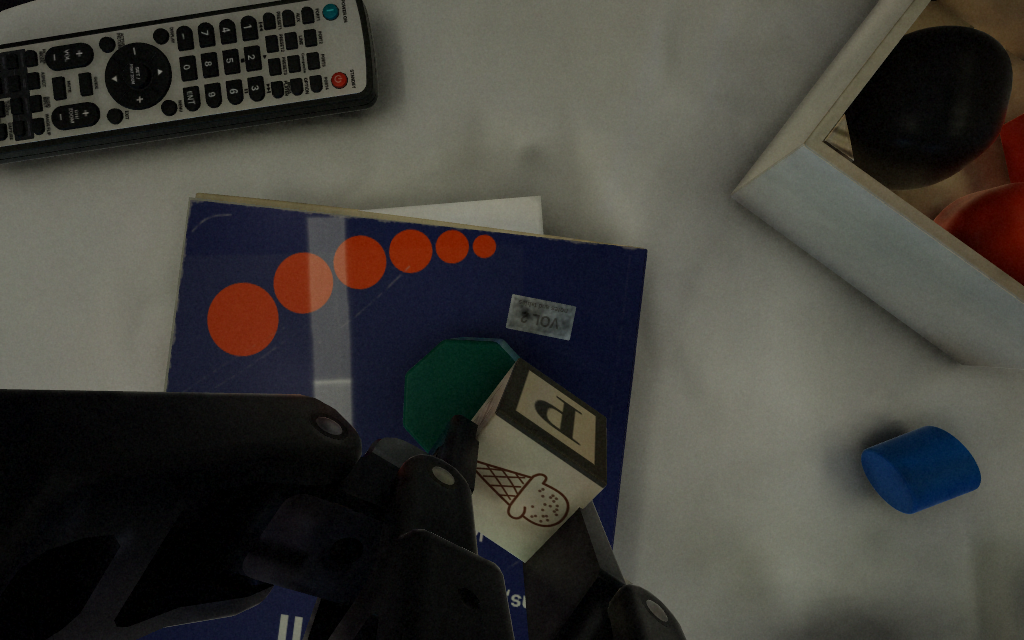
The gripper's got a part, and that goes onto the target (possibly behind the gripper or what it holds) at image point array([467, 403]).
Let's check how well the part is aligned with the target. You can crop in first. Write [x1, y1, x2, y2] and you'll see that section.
[270, 110, 770, 610]
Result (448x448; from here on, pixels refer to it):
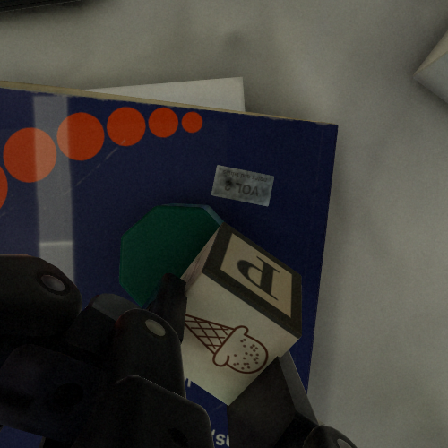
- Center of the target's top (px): (176, 263)
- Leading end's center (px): (234, 282)
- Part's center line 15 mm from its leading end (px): (226, 311)
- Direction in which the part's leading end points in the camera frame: [0.18, -0.33, 0.93]

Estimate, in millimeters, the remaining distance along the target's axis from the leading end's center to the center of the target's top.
Can't tell exactly from nearly end-on: roughly 0 to 15 mm. A side view would settle it.
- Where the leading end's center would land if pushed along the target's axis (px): (234, 278)

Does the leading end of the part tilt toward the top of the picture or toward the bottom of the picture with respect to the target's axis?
Up

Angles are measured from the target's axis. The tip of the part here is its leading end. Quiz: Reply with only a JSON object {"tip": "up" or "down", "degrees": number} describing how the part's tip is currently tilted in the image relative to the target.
{"tip": "up", "degrees": 21}

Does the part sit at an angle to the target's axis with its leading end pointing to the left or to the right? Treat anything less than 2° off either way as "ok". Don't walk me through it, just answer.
Right

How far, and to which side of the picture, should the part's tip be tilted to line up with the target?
8° to the left

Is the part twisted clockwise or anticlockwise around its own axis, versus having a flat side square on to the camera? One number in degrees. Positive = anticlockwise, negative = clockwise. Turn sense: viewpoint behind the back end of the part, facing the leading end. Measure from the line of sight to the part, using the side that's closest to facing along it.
-22

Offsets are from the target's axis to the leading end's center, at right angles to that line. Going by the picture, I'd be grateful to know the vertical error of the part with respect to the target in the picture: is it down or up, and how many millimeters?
Down, 4.8 mm

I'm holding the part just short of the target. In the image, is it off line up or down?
down
